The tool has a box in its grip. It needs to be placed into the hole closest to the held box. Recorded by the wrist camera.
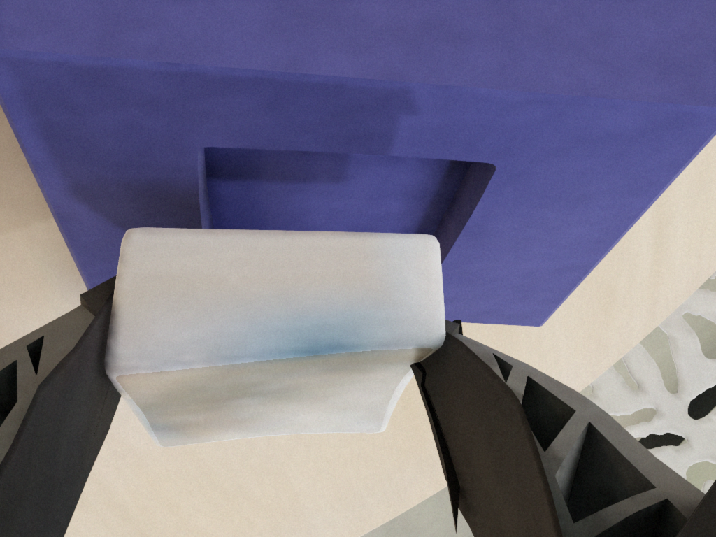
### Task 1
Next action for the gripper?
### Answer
Move the box 10 mm right and 8 mm away from the camera. Then push it straight in.
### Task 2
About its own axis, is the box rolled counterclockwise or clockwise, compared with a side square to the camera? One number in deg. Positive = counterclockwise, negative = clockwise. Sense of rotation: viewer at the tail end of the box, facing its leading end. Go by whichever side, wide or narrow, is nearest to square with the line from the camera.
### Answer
0.5
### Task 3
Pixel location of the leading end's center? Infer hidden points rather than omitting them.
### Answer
(280, 299)
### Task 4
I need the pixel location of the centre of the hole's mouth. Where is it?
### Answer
(332, 234)
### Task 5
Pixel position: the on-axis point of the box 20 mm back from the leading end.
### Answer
(277, 401)
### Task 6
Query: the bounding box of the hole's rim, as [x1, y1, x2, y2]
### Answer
[191, 140, 498, 298]
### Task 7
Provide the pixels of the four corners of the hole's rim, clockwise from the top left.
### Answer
(191, 140), (498, 163), (429, 298), (209, 286)
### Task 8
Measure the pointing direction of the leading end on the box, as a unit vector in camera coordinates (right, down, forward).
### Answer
[0.00, -0.91, 0.41]
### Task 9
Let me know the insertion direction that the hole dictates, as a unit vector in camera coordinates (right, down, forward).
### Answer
[0.02, -0.92, 0.40]
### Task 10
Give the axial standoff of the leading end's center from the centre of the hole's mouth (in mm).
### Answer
18 mm
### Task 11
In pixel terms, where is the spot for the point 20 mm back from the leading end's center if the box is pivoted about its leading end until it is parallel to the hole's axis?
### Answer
(274, 401)
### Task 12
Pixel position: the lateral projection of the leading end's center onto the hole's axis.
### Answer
(329, 316)
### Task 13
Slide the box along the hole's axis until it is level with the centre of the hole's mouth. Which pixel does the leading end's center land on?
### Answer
(285, 214)
